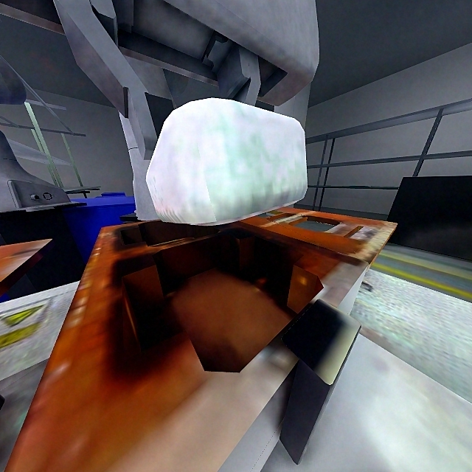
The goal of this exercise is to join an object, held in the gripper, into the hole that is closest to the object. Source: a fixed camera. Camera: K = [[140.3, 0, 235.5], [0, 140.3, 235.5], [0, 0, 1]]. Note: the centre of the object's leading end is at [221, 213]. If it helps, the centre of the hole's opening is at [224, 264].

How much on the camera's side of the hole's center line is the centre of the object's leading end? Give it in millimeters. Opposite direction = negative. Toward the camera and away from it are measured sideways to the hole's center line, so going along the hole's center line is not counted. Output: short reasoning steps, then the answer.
Bottom at [221, 213], hole at [224, 264]
Gap along the axis ≈ 26.9 mm
Pushed straight in, it lands at [223, 256]
Its miss has a component of 8.3 px away from the camera
Scale that way ≈ 0.85 px/mm
Offset = 8.3 / 0.85 = 9.8 mm
Final answer: -9.8
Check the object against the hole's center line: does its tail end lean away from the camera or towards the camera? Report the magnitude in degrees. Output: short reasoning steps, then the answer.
If it were straight, the object would be seen about 78° from end-on
It's seen about 85° from end-on
Its tail end leans 85 - 78 = 7° away from the camera, so its bottom points towards the camera
Final answer: away, 7°
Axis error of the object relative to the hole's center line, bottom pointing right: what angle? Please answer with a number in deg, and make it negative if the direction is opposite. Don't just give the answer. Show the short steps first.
Bottom at [221, 213]
50 mm back along its center line: [199, 108]
If it were straight, that would be at [217, 100]
The difference has a component of 19.2 px left
At about 2.23 px/mm, that's 19.2 / 2.23 = 8.6 mm
Its tail end leans asin(8.6 / 50) = 10° that way, so its bottom points right
Final answer: 10
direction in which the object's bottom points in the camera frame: [0.18, 0.95, 0.25]
